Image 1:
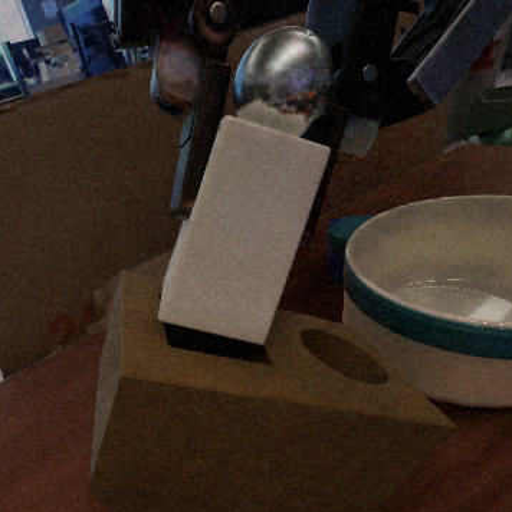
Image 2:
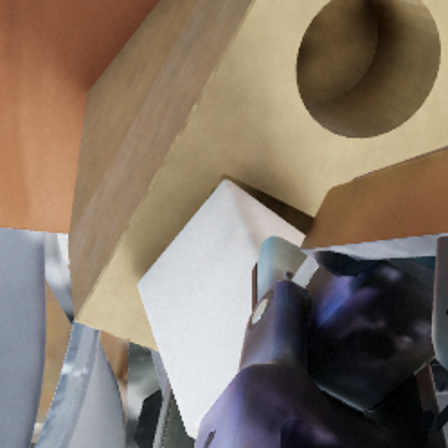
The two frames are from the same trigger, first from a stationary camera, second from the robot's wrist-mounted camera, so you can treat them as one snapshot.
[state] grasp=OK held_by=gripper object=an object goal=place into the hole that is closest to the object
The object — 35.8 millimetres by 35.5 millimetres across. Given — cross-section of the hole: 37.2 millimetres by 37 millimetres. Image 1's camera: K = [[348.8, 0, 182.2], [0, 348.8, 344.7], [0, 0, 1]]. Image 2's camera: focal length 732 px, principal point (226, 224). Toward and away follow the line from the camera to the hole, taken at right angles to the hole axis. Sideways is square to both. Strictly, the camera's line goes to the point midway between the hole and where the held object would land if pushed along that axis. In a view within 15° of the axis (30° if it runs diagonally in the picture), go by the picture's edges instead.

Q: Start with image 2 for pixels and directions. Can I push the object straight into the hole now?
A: Not yet. Swing the object's tail end 3.5° right, pivoting on its leading end. Turn it 9.2° counterclockwise, as seen from its tail end. Move the object 4 mm right and 3 mm to the far side. Then slide it straight in.
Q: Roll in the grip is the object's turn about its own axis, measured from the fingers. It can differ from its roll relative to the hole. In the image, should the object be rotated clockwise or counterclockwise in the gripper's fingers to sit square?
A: counterclockwise
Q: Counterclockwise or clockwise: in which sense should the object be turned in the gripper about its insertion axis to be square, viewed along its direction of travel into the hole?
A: Counterclockwise
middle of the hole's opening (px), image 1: (211, 326)
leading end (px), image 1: (208, 311)
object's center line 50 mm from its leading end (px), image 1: (258, 160)
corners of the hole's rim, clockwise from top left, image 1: (157, 292), (243, 312), (275, 366), (168, 346)
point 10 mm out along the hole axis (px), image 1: (222, 302)
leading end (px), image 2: (233, 268)
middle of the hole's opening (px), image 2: (247, 263)
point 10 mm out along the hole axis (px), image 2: (258, 281)
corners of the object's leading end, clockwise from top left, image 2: (224, 175), (330, 252), (241, 350), (133, 284)
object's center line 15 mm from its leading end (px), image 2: (245, 298)
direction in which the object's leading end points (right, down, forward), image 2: [-0.18, -0.42, 0.89]
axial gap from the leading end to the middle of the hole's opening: 3 mm
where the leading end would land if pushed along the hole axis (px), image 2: (230, 262)
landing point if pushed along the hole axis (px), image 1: (205, 319)
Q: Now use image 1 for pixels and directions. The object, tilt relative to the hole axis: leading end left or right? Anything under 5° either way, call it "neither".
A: neither
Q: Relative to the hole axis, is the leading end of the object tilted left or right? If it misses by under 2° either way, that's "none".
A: right
